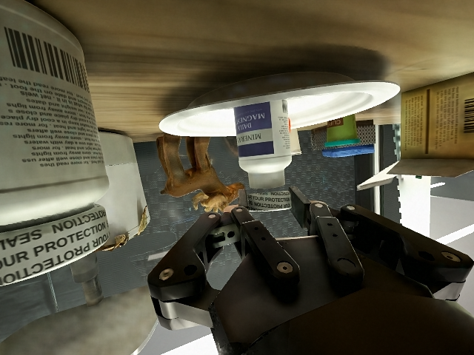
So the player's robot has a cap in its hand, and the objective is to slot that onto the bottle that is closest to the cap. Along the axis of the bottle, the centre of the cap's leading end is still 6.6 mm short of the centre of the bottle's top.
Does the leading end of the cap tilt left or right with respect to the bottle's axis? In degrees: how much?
0 deg
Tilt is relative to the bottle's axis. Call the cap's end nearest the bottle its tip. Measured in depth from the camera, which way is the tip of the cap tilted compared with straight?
Away from the camera
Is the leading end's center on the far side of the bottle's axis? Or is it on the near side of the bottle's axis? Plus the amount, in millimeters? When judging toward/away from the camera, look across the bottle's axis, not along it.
Can't tell exactly from this view: probably between 16.0 mm to the near side and 5.0 mm to the far side. A closer look or another angle would help.
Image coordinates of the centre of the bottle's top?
[267, 185]
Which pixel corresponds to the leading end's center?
[267, 192]
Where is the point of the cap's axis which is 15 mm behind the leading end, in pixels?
[269, 209]
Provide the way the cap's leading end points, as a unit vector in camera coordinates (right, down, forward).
[-0.08, -0.99, 0.11]
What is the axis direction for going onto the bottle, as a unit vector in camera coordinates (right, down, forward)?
[-0.11, -0.99, -0.12]
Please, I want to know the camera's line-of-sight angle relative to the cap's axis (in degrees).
89 deg
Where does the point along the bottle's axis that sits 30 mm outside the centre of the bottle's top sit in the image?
[269, 216]
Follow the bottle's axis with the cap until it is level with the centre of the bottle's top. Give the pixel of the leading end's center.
[267, 185]
